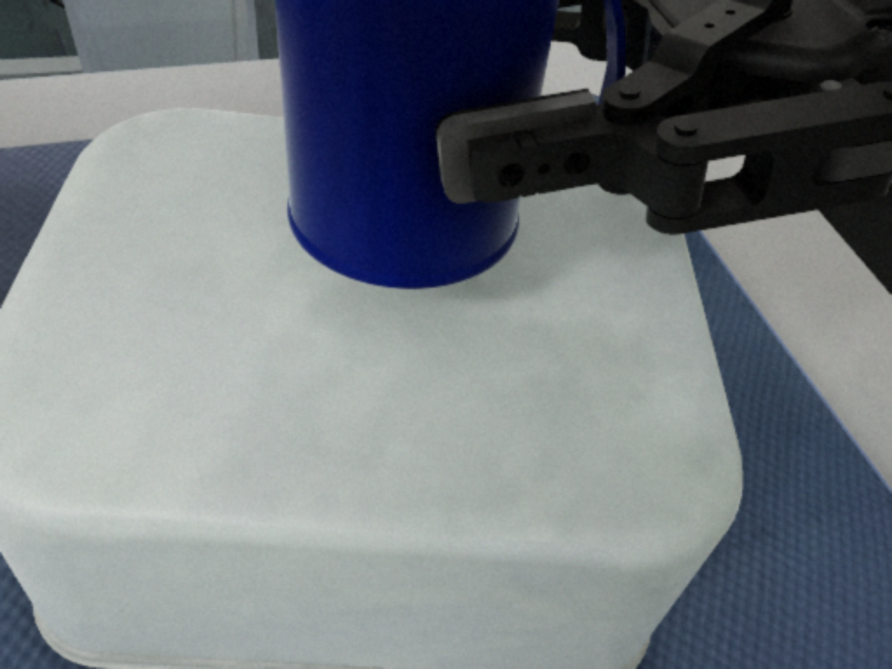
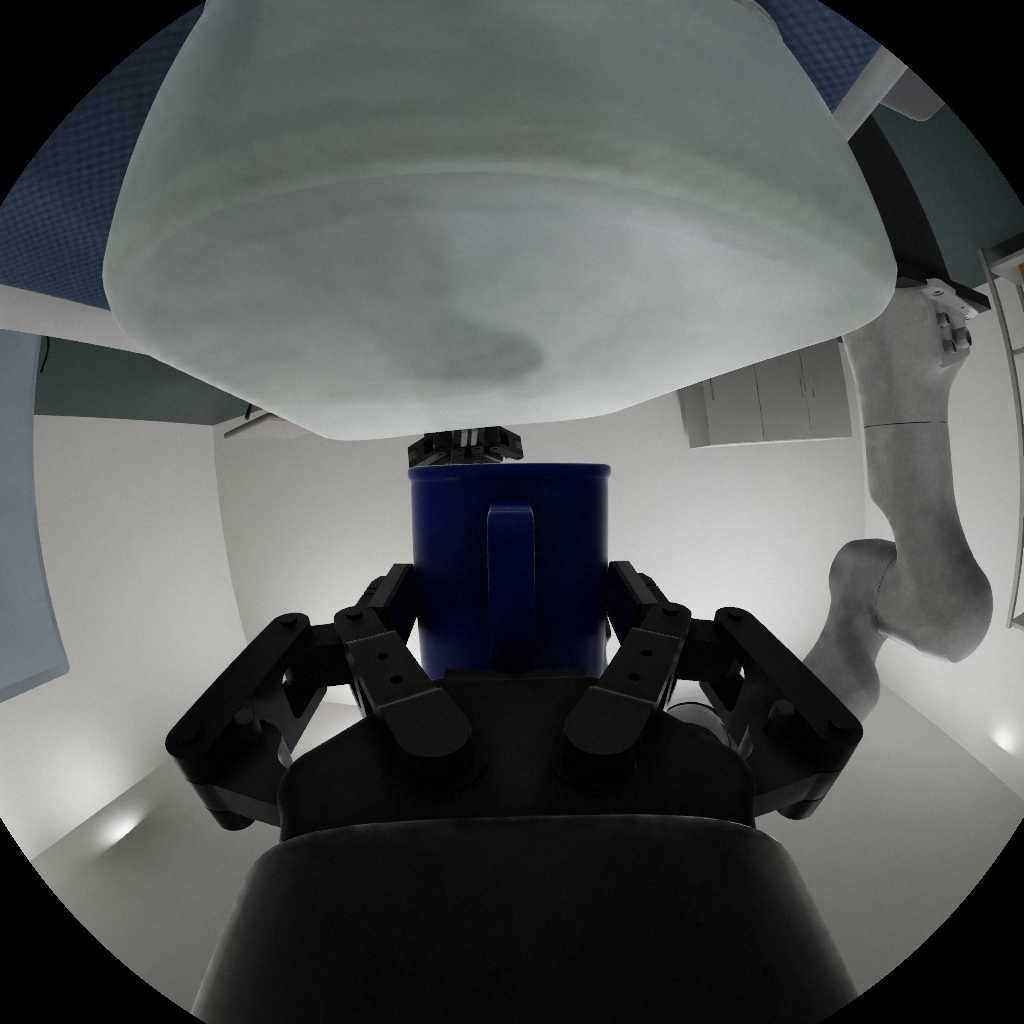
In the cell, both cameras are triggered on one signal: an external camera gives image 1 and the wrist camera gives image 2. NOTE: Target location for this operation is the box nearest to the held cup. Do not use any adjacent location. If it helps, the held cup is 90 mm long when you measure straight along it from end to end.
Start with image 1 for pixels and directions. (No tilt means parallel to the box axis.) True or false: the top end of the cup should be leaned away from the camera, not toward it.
False
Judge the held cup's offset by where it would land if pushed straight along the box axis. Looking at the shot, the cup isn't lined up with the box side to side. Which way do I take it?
Left
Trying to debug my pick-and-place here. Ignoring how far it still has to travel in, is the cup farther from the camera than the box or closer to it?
Farther
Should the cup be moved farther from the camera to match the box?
No
